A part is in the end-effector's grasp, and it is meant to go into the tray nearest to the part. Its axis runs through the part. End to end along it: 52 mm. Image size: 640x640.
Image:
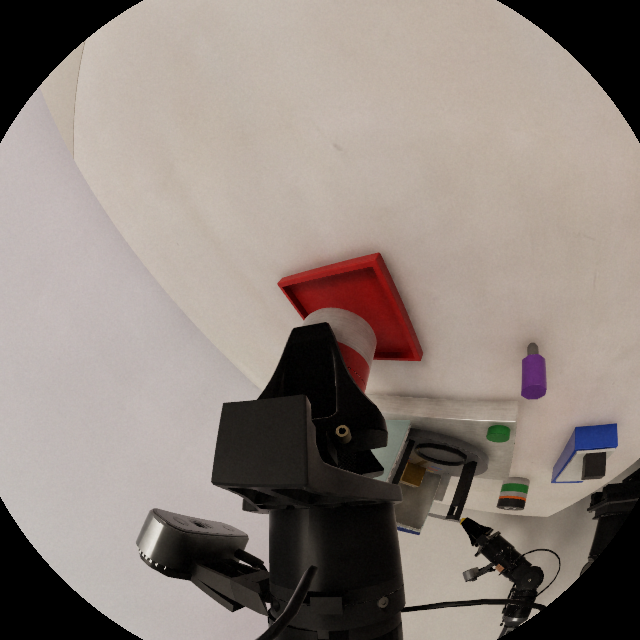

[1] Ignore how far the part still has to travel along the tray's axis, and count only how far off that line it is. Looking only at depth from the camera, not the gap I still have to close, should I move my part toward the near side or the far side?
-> Toward the far side.

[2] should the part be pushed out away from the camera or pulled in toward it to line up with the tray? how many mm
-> pushed out away from the camera, 5.7 mm

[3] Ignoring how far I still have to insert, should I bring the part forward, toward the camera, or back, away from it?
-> I should bring it back.

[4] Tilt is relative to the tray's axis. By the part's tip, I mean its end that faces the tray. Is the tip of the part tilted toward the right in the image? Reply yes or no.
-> no

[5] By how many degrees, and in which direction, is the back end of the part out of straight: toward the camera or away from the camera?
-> 6°, toward the camera
